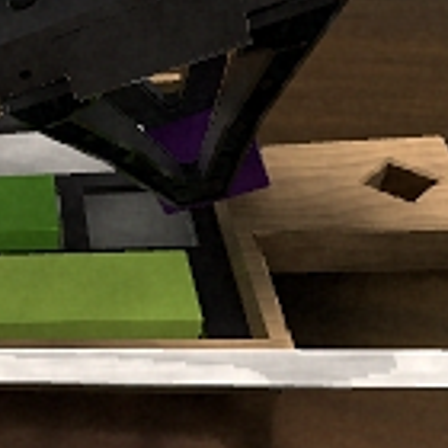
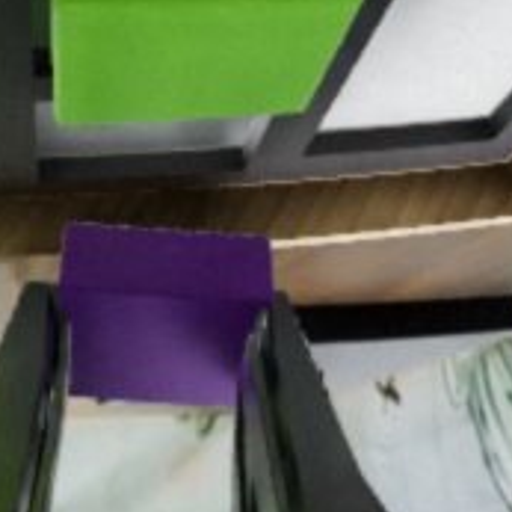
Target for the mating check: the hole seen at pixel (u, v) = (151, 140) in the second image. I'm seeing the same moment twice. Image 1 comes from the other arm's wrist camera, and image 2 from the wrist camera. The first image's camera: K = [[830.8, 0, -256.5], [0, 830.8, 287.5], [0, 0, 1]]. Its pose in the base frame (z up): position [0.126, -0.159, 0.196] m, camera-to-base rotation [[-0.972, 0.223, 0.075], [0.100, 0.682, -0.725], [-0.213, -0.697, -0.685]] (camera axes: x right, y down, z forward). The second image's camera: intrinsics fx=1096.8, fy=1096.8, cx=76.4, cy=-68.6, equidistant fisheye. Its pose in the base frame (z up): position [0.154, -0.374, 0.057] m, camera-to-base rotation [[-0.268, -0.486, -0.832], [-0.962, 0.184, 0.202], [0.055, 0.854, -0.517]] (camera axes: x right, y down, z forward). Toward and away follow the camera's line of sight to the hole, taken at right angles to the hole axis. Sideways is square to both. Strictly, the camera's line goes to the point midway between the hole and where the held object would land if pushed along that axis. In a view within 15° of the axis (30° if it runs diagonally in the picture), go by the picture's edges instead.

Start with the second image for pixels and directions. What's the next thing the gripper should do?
Swing the held item's rear end 5 degrees right and 25 degrees away from the camera, pivoting on its leading end. Move the held item 17.7 mm towards the camera. Then slide it straight in.
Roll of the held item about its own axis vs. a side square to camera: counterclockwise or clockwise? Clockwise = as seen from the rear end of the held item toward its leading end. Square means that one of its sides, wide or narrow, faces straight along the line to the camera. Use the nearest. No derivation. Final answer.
Clockwise
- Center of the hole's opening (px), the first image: [137, 214]
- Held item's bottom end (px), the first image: [208, 168]
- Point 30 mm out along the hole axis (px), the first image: [149, 135]
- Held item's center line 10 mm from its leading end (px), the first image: [199, 146]
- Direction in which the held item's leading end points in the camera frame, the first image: [0.60, 0.53, 0.60]
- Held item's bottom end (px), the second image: [159, 288]
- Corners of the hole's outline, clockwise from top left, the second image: [33, 101], [285, 88], [246, 170], [37, 181]
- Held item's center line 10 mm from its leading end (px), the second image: [156, 347]
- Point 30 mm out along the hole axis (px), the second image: [170, 369]
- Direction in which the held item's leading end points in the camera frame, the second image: [0.08, -0.57, 0.82]
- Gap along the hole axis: 15.8 mm
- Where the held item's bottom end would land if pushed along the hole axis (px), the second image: [150, 182]
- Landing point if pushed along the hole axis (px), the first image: [199, 209]
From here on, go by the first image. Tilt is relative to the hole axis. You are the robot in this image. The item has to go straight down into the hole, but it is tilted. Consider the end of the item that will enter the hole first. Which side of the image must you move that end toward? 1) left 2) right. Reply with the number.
1
